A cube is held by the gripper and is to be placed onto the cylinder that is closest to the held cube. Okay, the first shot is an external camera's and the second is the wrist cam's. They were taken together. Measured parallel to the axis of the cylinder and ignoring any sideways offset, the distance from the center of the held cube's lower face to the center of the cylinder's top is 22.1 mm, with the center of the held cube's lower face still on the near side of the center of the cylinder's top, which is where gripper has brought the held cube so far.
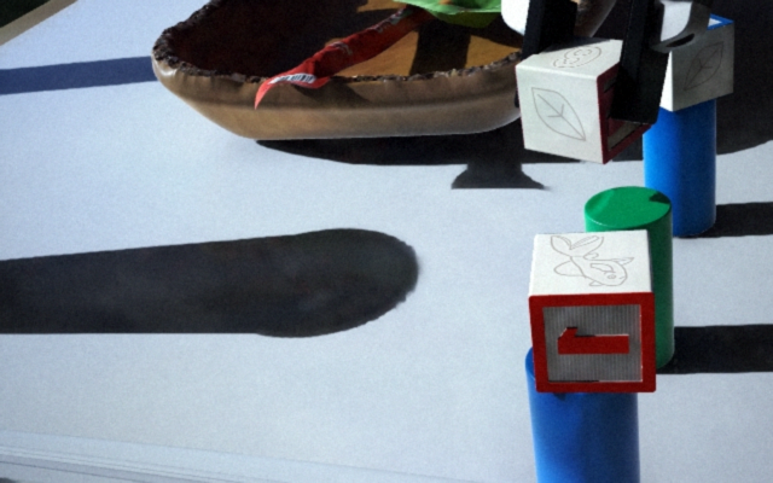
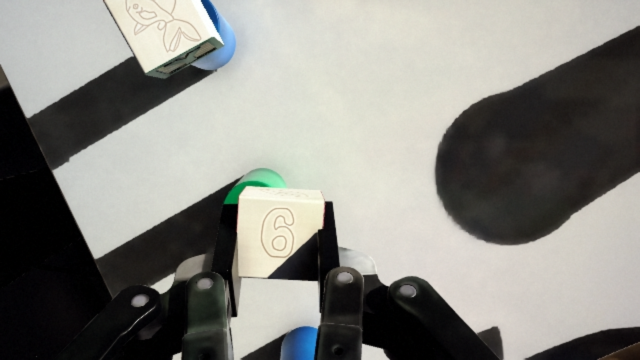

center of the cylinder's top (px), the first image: [627, 205]
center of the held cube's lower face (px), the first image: [588, 139]
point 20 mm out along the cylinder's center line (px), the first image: [626, 151]
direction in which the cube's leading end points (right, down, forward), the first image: [0.17, 0.85, 0.49]
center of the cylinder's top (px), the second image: [252, 212]
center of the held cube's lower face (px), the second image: [281, 223]
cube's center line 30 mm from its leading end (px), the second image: [279, 239]
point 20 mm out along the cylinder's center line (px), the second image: [248, 222]
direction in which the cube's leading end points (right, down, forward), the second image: [-0.05, -0.11, 0.99]
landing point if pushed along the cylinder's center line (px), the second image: [283, 212]
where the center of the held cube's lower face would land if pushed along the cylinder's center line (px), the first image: [590, 198]
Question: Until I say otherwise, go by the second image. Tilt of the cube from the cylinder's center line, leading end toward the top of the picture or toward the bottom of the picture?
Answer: down
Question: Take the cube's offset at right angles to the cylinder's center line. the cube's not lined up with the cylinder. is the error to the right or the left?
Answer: to the right
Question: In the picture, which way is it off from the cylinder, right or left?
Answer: right
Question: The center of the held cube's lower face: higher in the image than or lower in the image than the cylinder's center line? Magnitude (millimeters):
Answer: higher, 0.1 mm
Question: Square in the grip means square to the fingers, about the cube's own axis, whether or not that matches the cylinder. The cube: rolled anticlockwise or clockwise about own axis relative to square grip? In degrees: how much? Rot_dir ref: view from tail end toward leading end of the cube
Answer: clockwise, 5.0°
